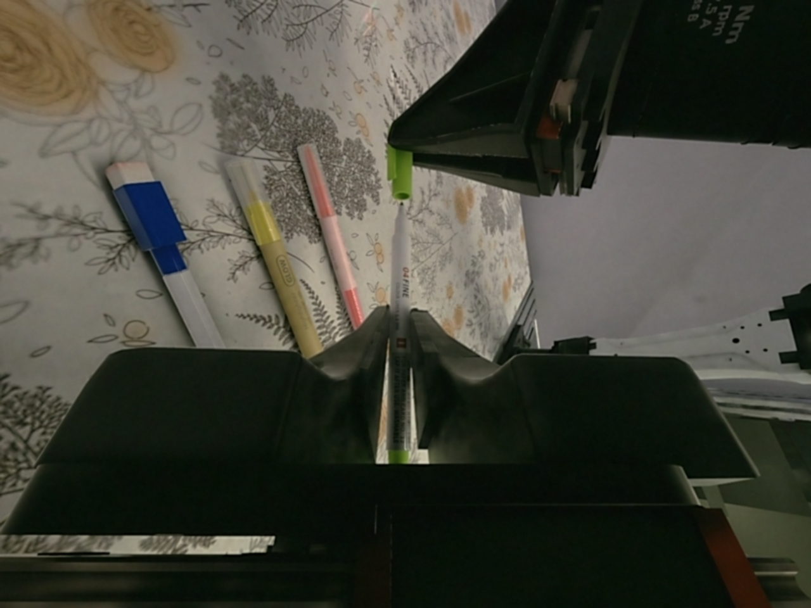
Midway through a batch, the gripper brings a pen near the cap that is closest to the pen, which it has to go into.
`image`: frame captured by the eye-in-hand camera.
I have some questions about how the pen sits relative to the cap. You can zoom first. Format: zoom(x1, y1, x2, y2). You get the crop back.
zoom(360, 170, 460, 270)
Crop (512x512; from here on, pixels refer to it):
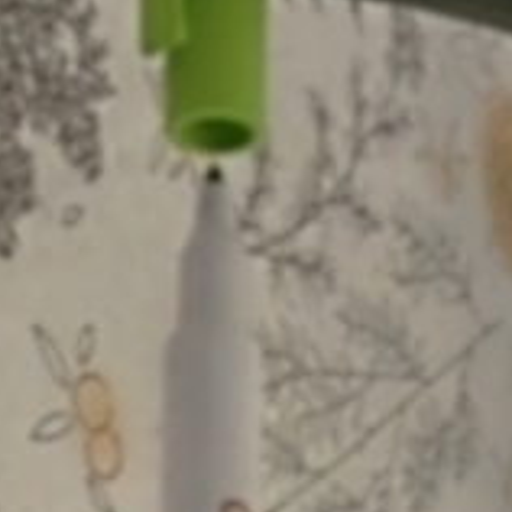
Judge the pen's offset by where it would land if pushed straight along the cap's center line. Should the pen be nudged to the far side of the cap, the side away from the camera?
Yes
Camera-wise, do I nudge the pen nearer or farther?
farther
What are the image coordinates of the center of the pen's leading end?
x=214, y=164
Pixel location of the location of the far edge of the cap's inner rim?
x=215, y=150
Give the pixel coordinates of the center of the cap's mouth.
x=215, y=134
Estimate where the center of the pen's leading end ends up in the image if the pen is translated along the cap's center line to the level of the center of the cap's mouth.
x=215, y=127
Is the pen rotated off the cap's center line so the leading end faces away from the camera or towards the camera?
Away
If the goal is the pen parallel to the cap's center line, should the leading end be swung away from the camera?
No
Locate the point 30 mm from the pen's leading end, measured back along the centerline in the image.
x=211, y=403
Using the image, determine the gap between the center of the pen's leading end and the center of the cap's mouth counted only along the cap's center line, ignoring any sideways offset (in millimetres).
4.3 mm
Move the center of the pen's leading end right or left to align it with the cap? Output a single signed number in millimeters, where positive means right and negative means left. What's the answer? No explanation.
0.0
